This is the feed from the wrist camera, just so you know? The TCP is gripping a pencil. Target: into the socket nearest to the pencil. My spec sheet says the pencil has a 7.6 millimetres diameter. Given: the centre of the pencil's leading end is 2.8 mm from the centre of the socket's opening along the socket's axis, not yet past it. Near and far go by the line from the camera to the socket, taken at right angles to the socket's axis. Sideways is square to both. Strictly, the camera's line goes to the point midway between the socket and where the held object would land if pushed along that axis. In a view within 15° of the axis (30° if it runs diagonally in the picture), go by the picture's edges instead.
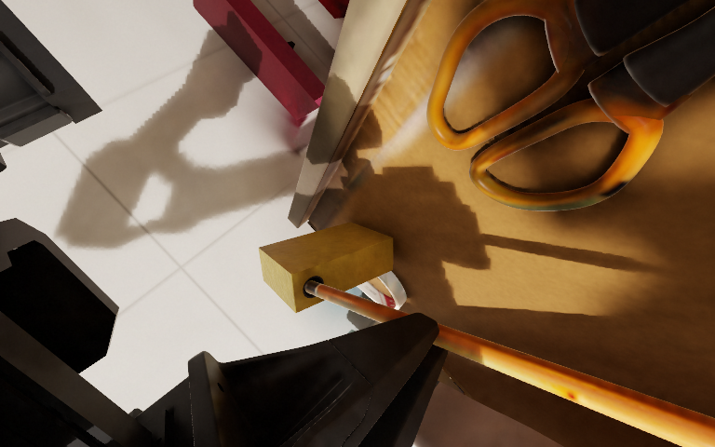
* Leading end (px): (308, 286)
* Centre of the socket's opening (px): (313, 287)
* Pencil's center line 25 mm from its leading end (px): (333, 295)
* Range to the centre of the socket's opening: 18.5 cm
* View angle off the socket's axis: 40°
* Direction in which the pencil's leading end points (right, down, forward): [-0.66, -0.04, 0.75]
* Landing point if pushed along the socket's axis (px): (306, 284)
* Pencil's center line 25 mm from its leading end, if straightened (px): (331, 304)
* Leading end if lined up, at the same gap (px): (315, 288)
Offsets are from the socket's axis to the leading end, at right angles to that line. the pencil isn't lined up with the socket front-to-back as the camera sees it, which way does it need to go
back, away from the camera
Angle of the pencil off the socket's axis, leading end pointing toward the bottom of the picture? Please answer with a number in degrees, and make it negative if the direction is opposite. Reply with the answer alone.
+10
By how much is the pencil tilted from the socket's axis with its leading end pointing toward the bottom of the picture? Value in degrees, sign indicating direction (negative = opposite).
+10
